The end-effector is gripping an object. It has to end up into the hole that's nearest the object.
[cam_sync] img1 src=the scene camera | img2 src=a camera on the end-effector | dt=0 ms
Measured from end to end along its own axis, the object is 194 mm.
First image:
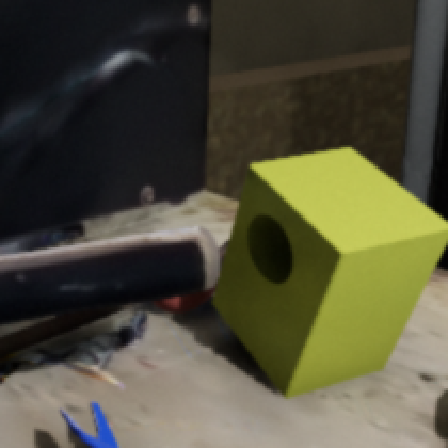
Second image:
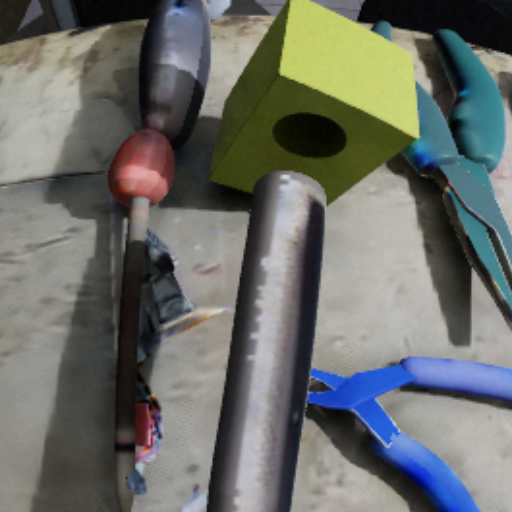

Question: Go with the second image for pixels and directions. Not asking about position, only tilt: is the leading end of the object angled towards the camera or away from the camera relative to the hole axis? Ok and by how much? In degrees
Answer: away, 3°
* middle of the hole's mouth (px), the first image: x=269, y=249
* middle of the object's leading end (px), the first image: x=204, y=257
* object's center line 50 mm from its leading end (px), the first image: x=34, y=284
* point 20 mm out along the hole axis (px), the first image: x=208, y=262
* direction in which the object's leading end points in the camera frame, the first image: [0.93, -0.11, 0.34]
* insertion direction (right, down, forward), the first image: [0.93, -0.16, 0.33]
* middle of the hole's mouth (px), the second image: x=309, y=137
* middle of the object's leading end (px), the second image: x=289, y=191
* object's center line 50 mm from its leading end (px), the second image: x=267, y=389
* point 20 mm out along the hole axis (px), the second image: x=303, y=197
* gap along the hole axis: 18.9 mm
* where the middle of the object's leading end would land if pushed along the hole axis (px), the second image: x=296, y=135
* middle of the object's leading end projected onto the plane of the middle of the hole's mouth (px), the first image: x=261, y=245
